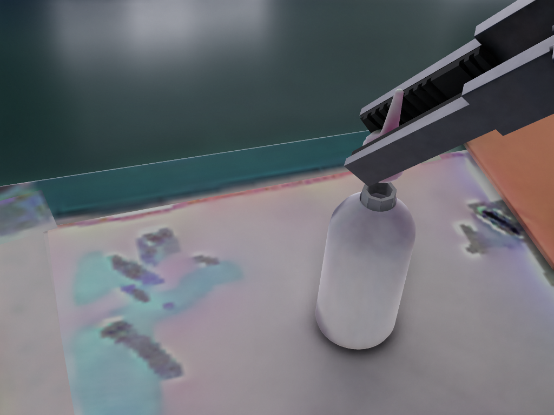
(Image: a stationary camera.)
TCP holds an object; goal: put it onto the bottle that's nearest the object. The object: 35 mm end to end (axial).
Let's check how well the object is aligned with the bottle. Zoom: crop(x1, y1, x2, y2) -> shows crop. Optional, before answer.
crop(270, 40, 460, 230)
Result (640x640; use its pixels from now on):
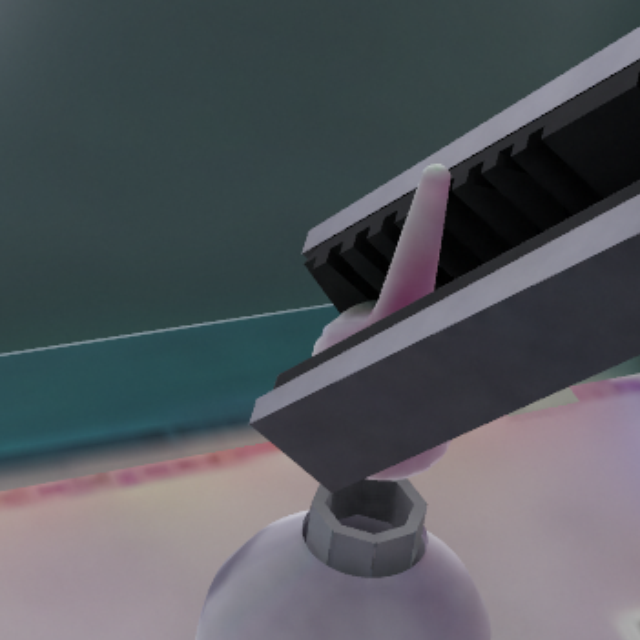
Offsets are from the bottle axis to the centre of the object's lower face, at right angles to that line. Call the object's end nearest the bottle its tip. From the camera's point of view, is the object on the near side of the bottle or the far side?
The far side.
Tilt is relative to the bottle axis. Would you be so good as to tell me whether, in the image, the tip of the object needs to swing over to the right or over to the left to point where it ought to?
It needs to swing 3° over to the right.
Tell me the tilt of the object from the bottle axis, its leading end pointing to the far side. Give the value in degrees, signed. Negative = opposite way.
+1
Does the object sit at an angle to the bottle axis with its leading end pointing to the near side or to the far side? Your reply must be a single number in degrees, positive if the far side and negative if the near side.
+1
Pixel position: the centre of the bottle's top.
(369,503)
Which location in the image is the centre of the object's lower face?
(374,429)
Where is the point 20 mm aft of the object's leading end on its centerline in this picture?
(408,287)
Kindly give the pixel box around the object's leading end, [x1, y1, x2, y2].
[297, 377, 450, 481]
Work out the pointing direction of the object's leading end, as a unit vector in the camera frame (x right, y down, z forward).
[-0.09, 0.70, 0.71]
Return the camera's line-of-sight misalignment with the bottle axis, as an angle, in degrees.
48
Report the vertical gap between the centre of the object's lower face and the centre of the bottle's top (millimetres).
10
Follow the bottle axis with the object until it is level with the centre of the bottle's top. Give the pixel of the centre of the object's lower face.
(363,497)
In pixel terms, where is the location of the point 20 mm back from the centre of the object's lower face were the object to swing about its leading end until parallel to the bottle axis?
(397,283)
